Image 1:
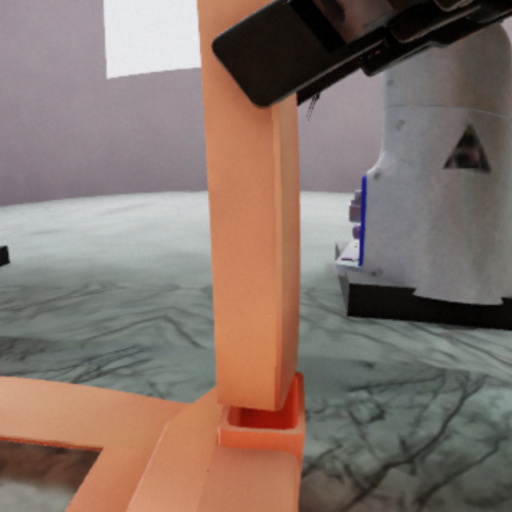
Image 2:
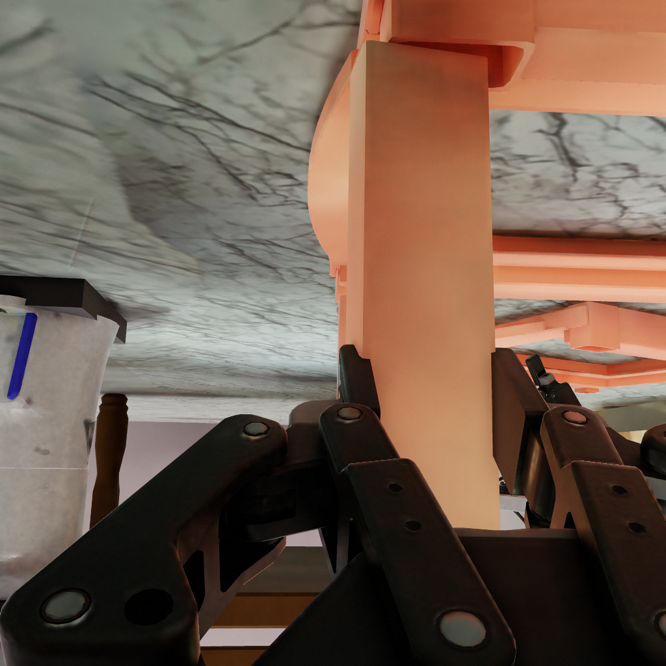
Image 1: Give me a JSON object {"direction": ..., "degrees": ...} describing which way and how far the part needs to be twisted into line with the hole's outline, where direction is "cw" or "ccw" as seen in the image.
{"direction": "ccw", "degrees": 9}

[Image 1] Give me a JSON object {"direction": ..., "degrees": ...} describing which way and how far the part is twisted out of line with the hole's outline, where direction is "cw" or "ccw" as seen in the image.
{"direction": "cw", "degrees": 9}

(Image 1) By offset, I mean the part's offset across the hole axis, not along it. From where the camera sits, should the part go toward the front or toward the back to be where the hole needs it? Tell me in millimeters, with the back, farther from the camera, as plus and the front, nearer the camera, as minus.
-10 mm

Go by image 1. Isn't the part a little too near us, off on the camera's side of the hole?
No

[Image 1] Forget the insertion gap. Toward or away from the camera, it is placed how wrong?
Too far away from the camera

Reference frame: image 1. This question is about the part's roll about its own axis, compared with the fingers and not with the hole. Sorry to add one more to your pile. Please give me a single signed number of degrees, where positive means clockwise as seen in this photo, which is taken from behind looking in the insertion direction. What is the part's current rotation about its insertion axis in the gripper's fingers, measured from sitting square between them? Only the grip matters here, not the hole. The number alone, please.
9

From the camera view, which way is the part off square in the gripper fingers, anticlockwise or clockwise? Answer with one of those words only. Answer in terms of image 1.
clockwise

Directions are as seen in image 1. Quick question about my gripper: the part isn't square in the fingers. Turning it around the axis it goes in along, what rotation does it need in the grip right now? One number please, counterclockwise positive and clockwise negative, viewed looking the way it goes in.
9°

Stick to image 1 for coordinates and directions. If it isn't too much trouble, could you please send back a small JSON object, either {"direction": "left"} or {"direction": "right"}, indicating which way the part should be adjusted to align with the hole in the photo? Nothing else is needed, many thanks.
{"direction": "right"}

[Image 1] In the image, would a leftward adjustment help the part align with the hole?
No
